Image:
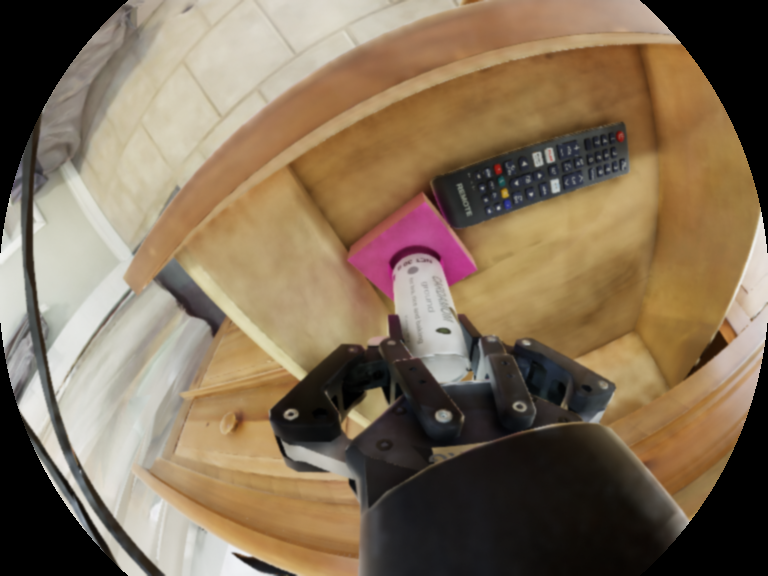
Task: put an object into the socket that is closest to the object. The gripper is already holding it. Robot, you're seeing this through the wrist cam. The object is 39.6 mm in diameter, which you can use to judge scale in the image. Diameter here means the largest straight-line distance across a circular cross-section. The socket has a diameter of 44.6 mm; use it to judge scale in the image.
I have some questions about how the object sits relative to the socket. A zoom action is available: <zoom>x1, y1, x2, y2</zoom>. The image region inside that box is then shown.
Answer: <zoom>320, 210, 510, 400</zoom>
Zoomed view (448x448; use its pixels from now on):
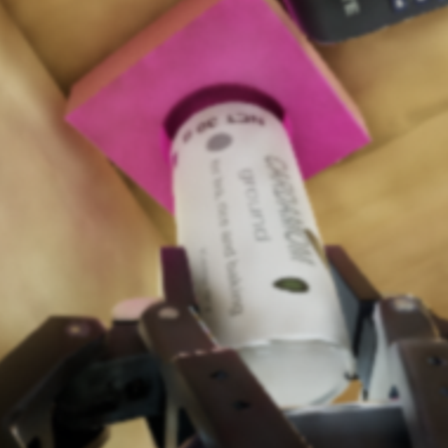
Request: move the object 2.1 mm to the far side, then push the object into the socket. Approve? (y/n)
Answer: No. That move goes the wrong way. Swing the object's back end 3 degrees left, pivoting on its leading end. Move the object 2.1 mm to the near side. Then guide it straight in.
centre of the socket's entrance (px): (226, 140)
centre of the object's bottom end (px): (229, 150)
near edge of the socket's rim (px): (219, 83)
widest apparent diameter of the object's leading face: 118 px
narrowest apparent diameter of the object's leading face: 92 px
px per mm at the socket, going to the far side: 2.4
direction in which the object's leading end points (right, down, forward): [-0.03, -0.65, 0.76]
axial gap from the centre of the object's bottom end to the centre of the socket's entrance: 2.9 mm
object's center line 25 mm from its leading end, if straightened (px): (235, 199)
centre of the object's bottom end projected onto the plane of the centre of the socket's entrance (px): (229, 145)
